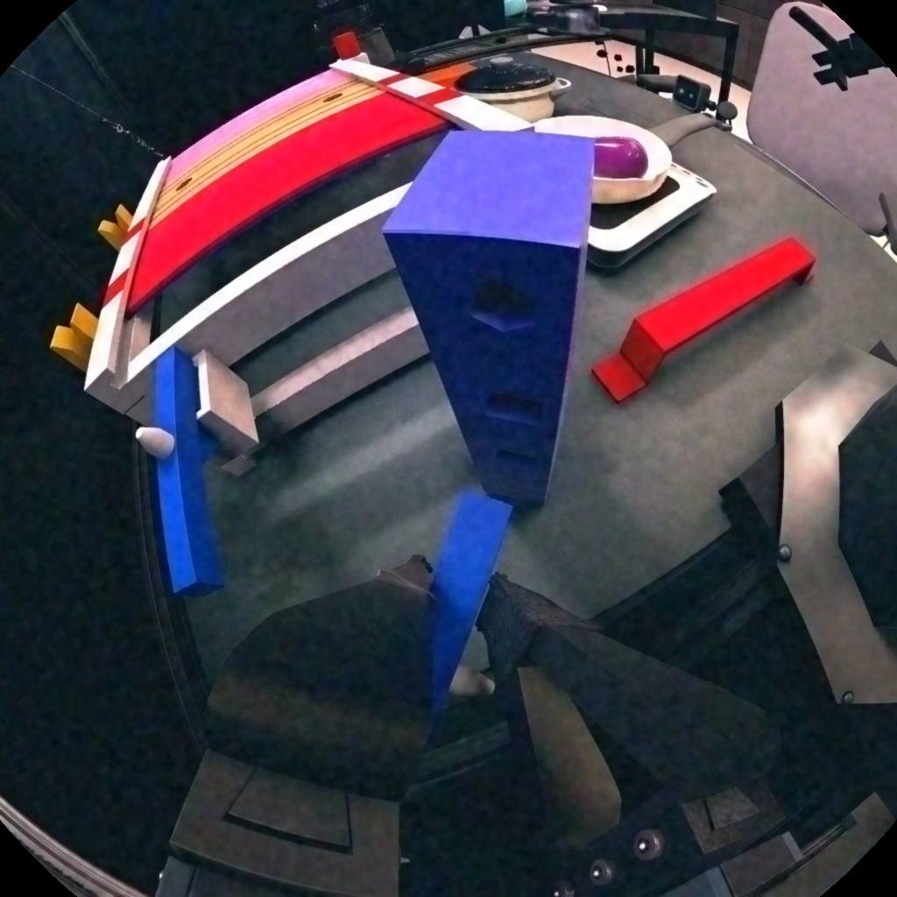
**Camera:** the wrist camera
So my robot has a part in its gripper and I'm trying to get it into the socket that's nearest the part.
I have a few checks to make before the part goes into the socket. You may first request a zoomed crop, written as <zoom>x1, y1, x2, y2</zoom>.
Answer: <zoom>270, 280, 670, 680</zoom>
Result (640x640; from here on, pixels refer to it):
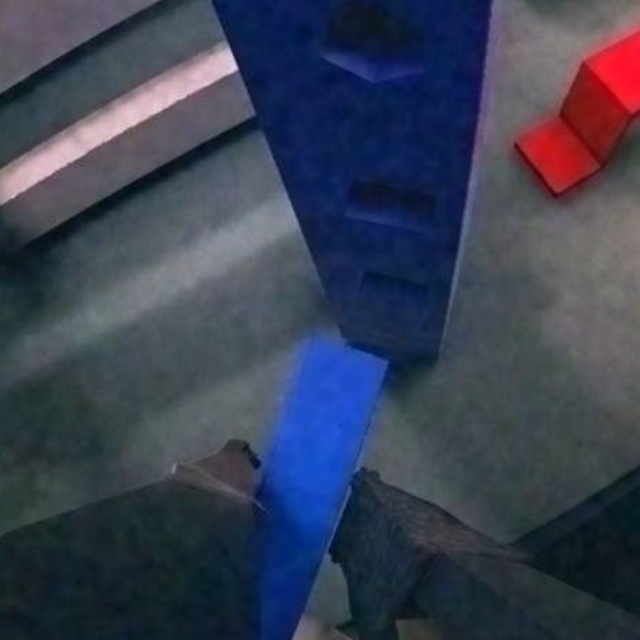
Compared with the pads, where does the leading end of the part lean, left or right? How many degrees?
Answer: 2.6° right
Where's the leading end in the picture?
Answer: (345, 349)
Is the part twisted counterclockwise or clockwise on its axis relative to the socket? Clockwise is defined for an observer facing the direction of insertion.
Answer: clockwise
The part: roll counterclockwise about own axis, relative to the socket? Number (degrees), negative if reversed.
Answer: -19.4
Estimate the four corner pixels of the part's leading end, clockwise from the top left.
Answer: (303, 338), (313, 334), (390, 360), (373, 362)
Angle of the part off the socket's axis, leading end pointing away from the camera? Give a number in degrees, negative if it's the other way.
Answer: -6.3
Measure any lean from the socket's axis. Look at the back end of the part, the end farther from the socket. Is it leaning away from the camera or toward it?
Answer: Away
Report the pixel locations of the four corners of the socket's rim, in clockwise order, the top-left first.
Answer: (332, 175), (435, 195), (432, 234), (342, 215)
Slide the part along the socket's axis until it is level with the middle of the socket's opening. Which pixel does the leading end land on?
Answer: (379, 228)
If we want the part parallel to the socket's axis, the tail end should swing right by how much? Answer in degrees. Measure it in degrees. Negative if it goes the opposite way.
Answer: 1.8
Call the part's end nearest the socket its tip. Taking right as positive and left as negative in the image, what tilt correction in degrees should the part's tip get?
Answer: -1.8°
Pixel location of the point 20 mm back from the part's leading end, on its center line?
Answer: (309, 456)
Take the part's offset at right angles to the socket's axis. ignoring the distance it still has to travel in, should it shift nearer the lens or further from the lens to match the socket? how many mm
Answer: nearer the lens, 10.4 mm
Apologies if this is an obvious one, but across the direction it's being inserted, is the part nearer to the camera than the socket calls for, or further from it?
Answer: further
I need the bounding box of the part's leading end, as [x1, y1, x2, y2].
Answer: [303, 334, 390, 362]
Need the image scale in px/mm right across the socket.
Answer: 5.7
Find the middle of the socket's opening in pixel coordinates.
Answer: (385, 206)
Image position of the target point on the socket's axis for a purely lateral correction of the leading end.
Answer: (349, 336)
